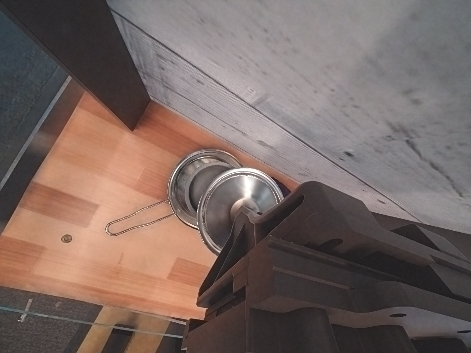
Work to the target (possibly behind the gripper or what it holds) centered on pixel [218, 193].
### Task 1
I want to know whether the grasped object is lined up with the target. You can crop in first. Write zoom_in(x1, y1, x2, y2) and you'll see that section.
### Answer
zoom_in(150, 110, 310, 270)
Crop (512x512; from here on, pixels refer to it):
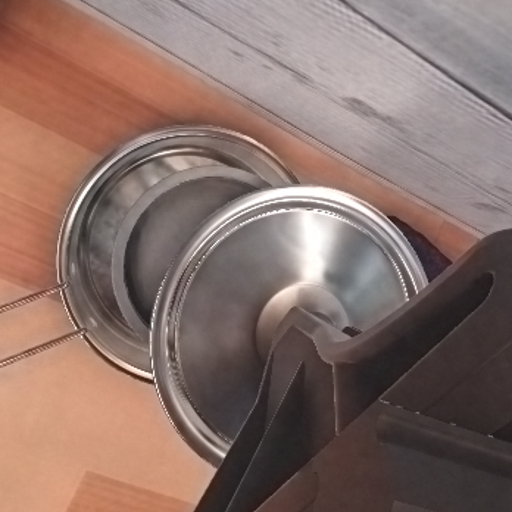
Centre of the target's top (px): [219, 268]
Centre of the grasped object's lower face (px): [299, 331]
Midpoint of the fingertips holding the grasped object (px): [313, 325]
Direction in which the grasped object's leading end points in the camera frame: [-0.26, 0.04, 0.96]
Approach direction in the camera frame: [-0.30, -0.05, 0.95]
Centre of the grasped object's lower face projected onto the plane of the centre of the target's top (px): [291, 325]

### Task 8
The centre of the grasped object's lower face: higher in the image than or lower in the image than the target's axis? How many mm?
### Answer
Lower, 20.6 mm

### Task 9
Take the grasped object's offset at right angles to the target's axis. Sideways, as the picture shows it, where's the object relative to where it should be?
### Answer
Too far right

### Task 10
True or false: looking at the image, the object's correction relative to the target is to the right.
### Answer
False

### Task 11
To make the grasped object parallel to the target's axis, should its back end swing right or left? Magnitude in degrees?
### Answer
Right, 2.1 degrees

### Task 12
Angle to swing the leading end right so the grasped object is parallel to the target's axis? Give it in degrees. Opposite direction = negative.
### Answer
-2.1

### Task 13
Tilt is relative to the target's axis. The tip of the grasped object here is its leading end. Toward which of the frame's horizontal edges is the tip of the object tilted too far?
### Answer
Toward the bottom edge

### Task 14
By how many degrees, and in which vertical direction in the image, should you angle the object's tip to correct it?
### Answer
5.1° up
